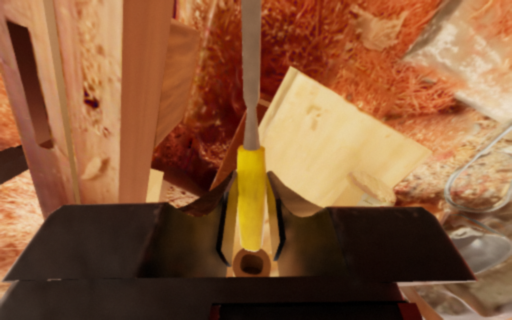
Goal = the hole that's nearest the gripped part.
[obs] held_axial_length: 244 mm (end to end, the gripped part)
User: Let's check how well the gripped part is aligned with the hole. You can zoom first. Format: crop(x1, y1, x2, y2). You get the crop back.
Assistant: crop(180, 160, 310, 290)
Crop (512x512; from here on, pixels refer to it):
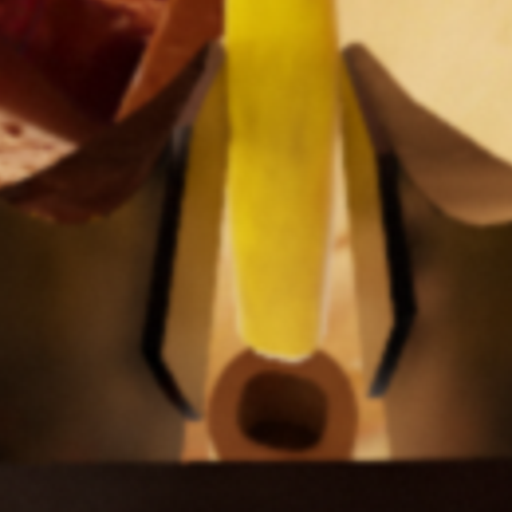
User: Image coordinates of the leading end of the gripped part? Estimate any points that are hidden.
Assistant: [282, 336]
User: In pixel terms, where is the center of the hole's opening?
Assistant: [282, 409]
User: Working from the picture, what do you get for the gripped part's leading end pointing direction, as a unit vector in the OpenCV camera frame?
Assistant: [-0.01, 0.88, 0.48]
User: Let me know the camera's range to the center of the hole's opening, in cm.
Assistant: 23.3 cm
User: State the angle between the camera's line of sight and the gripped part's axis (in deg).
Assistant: 36
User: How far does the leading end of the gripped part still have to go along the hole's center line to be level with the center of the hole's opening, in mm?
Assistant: 32.5 mm
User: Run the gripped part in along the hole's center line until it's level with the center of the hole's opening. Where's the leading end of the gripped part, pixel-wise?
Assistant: [282, 400]
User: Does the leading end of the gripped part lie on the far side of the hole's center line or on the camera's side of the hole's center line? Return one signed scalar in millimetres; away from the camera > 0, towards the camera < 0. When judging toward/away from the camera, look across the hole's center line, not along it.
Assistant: 2.4
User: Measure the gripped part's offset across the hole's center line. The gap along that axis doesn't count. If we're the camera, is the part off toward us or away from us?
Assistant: away from us
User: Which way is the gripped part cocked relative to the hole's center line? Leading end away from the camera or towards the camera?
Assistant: towards
